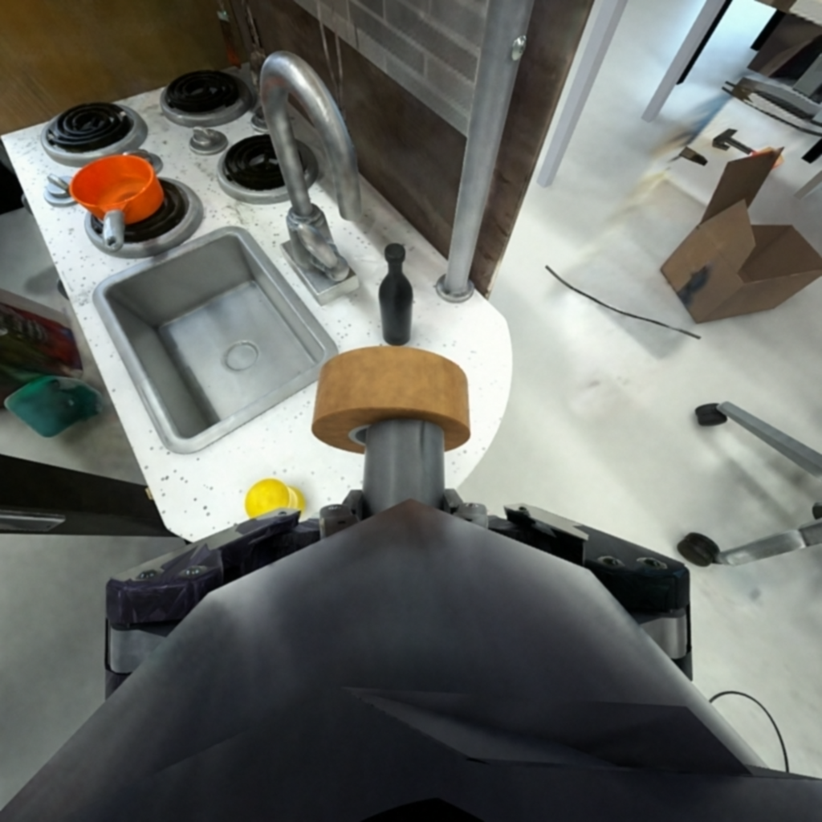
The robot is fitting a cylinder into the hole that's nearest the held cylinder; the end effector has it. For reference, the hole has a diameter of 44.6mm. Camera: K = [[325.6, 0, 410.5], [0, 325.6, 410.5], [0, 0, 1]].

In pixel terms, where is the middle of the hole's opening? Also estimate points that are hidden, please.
(391, 438)

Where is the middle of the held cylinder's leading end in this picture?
(405, 432)

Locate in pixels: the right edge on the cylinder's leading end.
(443, 433)

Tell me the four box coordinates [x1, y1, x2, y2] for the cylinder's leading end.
[366, 418, 443, 443]

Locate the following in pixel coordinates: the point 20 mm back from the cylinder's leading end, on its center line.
(404, 467)

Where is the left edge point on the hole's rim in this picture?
(355, 436)

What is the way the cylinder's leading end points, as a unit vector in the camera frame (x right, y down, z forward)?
[0.01, -0.92, 0.38]

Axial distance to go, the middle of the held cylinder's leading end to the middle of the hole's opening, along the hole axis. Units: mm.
1.5 mm

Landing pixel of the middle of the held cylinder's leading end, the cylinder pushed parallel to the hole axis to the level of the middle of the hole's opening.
(405, 429)

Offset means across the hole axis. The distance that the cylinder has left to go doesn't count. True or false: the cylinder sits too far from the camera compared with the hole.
False

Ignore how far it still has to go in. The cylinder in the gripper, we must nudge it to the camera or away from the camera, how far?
Away from the camera, 16.5 mm.

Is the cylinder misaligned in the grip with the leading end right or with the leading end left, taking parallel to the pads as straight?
Right
